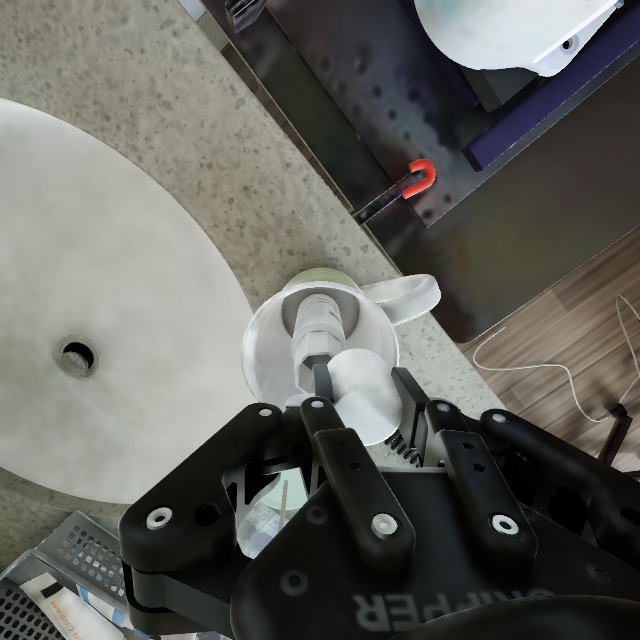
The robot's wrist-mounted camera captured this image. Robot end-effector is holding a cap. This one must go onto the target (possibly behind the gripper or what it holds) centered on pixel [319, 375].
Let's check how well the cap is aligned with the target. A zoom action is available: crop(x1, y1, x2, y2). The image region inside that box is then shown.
crop(230, 290, 440, 500)
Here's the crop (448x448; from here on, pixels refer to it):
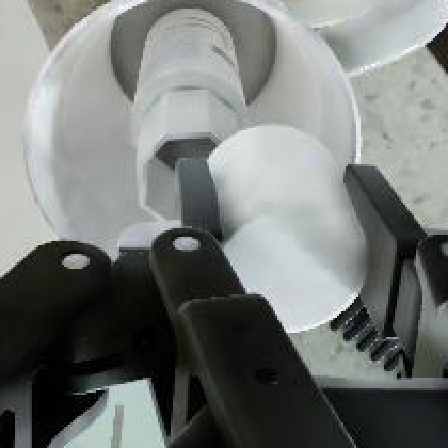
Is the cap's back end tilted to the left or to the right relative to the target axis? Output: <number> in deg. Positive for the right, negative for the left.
1
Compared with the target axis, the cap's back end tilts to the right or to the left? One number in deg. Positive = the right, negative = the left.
1
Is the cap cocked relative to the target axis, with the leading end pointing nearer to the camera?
Yes
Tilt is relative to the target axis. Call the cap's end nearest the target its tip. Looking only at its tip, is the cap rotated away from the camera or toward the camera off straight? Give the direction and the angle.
Toward the camera, 3°
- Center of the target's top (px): (191, 182)
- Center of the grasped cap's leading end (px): (267, 185)
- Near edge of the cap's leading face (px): (260, 122)
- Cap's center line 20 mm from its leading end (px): (280, 231)
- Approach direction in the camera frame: [-0.02, -0.30, 0.95]
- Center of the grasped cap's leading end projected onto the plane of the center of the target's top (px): (265, 177)
